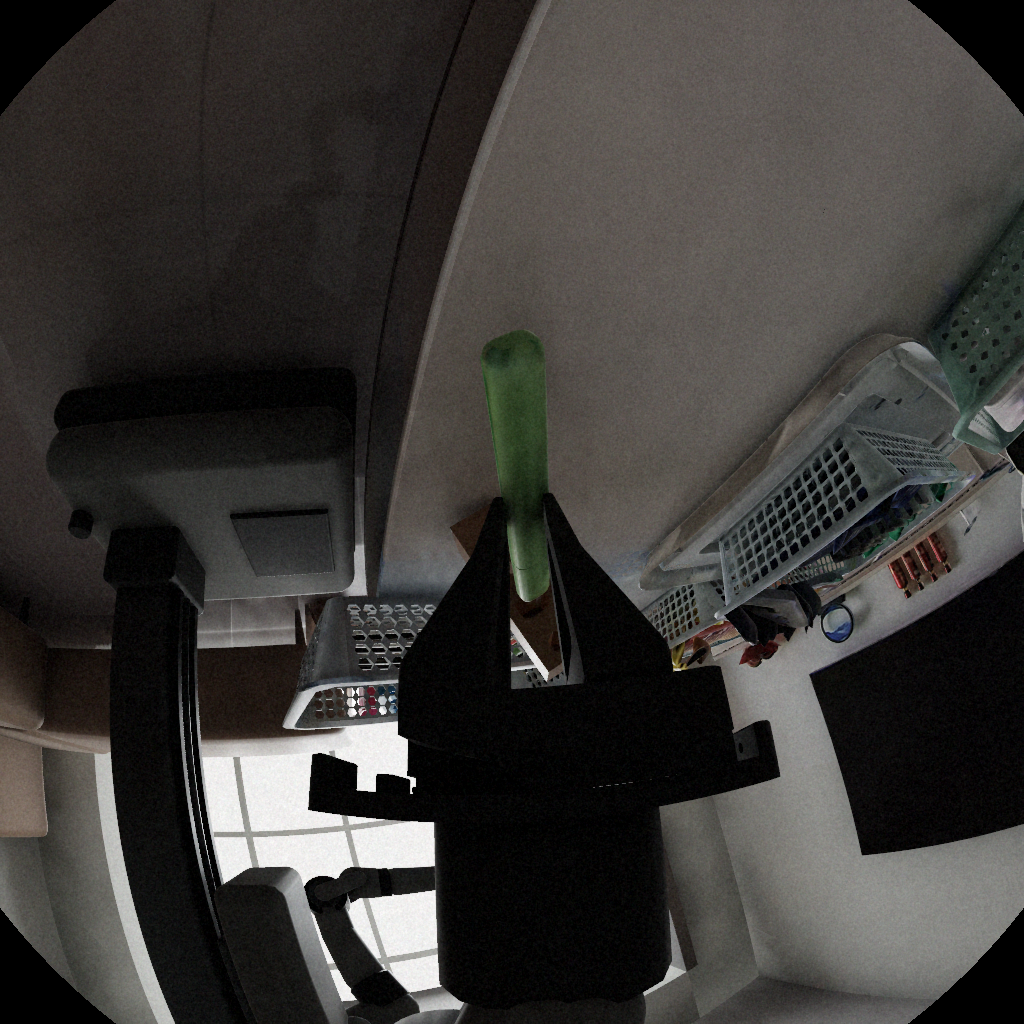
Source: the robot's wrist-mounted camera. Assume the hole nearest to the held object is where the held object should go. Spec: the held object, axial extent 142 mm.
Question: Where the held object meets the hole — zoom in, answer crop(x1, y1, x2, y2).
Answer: crop(470, 530, 600, 660)
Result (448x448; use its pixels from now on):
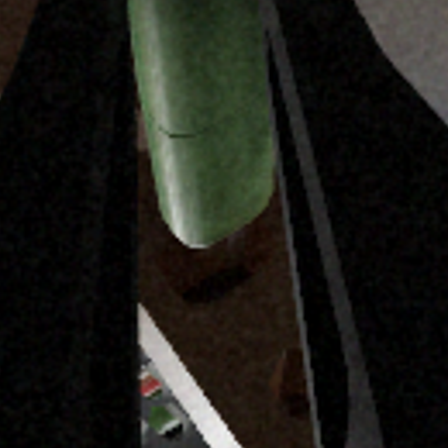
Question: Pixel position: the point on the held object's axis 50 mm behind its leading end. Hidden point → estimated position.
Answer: (203, 31)
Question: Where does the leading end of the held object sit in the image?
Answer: (217, 211)
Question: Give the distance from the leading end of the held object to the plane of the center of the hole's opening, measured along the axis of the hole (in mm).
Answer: 19.7 mm
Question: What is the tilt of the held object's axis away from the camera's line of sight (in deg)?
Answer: 25 deg
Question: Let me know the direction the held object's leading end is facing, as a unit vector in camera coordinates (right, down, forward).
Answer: [0.07, 0.57, 0.82]
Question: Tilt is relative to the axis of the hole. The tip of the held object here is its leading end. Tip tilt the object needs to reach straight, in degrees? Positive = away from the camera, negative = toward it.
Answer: +5°
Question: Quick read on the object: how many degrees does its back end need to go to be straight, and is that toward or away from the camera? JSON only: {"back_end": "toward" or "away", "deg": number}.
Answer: {"back_end": "toward", "deg": 5}
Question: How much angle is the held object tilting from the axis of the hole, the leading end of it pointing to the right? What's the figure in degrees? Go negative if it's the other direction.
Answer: 1
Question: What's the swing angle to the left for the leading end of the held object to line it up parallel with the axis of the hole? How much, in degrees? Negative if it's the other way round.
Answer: 1
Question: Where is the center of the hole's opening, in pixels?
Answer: (217, 253)
